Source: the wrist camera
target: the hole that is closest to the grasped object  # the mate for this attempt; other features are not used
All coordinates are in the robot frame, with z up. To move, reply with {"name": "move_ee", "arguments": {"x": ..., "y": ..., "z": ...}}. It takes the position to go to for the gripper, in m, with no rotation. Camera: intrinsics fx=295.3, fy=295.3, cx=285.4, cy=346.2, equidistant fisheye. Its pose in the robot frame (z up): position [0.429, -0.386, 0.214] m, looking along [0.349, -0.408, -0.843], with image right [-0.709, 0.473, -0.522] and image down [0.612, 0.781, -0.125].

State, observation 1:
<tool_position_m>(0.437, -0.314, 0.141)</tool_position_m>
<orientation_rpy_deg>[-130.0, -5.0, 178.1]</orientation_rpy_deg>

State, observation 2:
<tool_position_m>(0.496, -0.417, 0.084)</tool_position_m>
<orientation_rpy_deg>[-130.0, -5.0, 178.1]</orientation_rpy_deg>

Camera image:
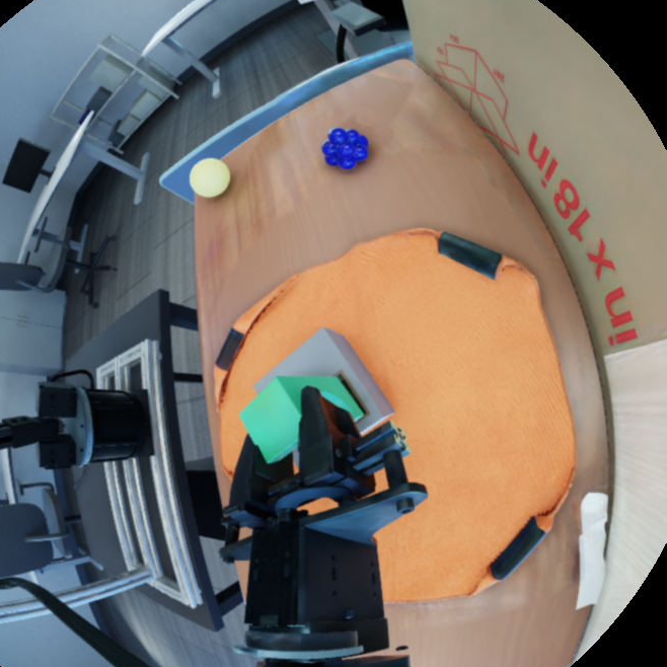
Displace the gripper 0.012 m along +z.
{"name": "move_ee", "arguments": {"x": 0.496, "y": -0.417, "z": 0.096}}

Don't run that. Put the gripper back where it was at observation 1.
{"name": "move_ee", "arguments": {"x": 0.437, "y": -0.314, "z": 0.141}}

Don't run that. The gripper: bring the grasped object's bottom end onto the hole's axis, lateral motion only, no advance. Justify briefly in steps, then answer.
Now at (0.496, -0.417, 0.084)
Move by (0.000, -0.002, 0.000)
x: 0.496 + 0.000 = 0.496
y: -0.417 - 0.002 = -0.419
z: 0.084 + 0.000 = 0.084
=> {"name": "move_ee", "arguments": {"x": 0.496, "y": -0.419, "z": 0.084}}
